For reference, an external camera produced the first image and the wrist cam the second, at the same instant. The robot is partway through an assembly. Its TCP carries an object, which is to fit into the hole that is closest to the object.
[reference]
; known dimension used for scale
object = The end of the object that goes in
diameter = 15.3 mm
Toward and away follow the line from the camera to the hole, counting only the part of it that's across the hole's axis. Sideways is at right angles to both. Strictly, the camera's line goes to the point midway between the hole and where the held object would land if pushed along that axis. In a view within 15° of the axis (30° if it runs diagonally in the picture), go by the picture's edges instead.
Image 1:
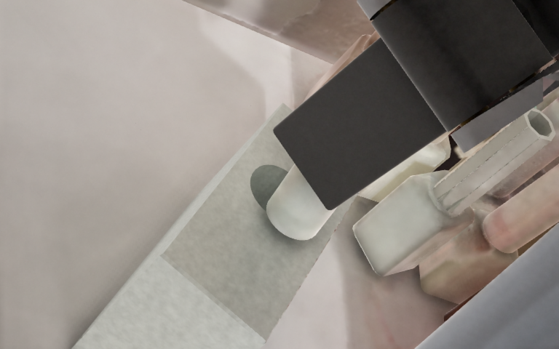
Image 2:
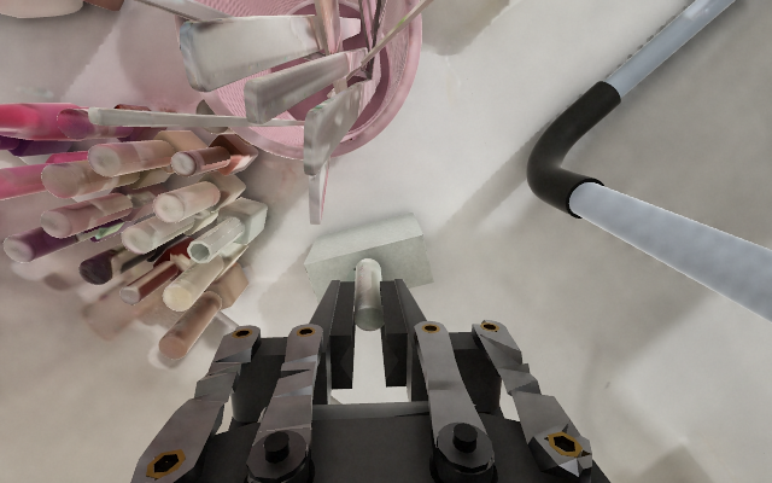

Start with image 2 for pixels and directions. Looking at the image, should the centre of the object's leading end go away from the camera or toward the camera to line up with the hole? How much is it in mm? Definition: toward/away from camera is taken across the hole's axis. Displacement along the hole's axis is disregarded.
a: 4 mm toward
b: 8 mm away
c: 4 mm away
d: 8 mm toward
b
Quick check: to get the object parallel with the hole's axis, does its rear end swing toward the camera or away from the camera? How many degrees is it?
7.6 deg toward
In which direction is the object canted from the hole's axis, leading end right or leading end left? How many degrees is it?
0.6 deg left
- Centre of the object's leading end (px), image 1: (289, 220)
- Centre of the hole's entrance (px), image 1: (278, 192)
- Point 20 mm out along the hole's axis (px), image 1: (320, 150)
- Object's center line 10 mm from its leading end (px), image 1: (307, 197)
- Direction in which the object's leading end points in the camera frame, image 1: [-0.44, 0.62, 0.65]
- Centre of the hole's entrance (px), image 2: (360, 279)
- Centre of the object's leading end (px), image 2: (368, 268)
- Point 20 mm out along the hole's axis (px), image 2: (359, 295)
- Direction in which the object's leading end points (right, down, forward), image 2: [-0.04, -0.45, 0.89]
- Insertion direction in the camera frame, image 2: [-0.04, -0.33, 0.94]
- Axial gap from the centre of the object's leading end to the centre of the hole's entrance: 1 mm
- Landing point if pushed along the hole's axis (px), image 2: (368, 267)
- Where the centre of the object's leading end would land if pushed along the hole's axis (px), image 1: (287, 222)
